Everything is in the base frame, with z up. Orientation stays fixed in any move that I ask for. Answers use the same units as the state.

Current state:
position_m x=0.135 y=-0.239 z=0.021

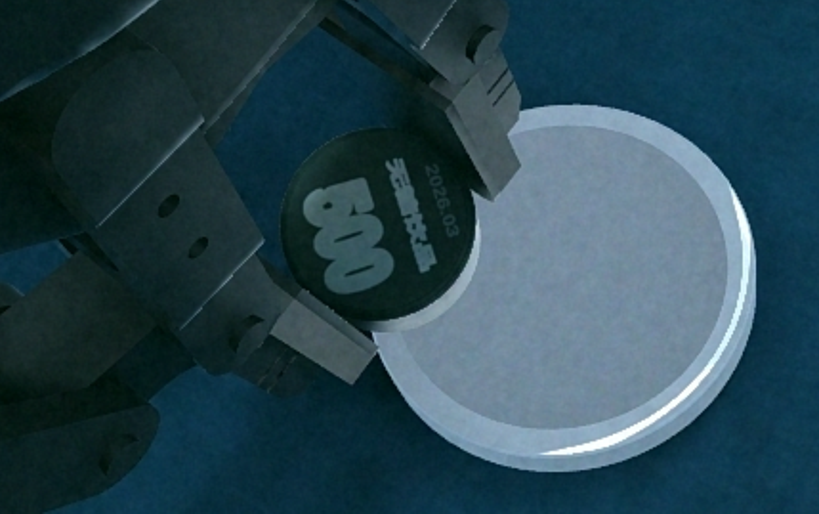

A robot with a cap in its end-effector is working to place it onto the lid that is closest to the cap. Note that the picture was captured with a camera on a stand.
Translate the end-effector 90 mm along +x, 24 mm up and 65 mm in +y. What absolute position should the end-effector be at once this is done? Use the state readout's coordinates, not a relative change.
x=0.225 y=-0.174 z=0.045
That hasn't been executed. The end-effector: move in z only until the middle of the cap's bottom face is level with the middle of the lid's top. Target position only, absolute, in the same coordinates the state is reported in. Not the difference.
x=0.135 y=-0.239 z=0.015
